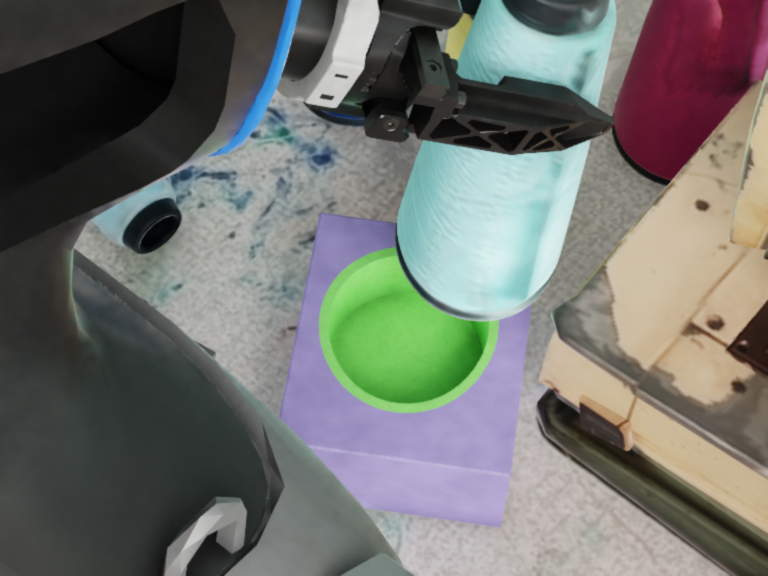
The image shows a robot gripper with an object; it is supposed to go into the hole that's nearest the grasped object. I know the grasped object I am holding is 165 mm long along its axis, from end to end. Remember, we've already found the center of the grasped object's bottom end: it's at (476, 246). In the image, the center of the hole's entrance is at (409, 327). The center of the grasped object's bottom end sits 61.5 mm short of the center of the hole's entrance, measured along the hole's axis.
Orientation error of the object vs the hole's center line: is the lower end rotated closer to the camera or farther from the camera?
Closer

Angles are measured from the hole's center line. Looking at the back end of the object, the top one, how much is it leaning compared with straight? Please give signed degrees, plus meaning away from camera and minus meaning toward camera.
+2°

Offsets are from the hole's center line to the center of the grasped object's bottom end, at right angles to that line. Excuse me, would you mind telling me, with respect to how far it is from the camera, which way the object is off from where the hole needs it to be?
Too far from the camera

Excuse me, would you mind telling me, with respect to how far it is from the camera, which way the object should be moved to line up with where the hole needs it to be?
Nearer the camera

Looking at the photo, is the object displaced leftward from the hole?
No

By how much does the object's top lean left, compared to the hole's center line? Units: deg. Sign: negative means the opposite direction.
-6

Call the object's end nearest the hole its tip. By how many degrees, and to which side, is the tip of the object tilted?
6° to the left
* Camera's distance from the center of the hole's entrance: 80.0 cm
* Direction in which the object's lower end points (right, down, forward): [-0.14, 0.54, 0.83]
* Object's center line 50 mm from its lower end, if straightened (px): (485, 175)
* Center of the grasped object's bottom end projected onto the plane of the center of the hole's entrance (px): (467, 322)
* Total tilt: 7 degrees
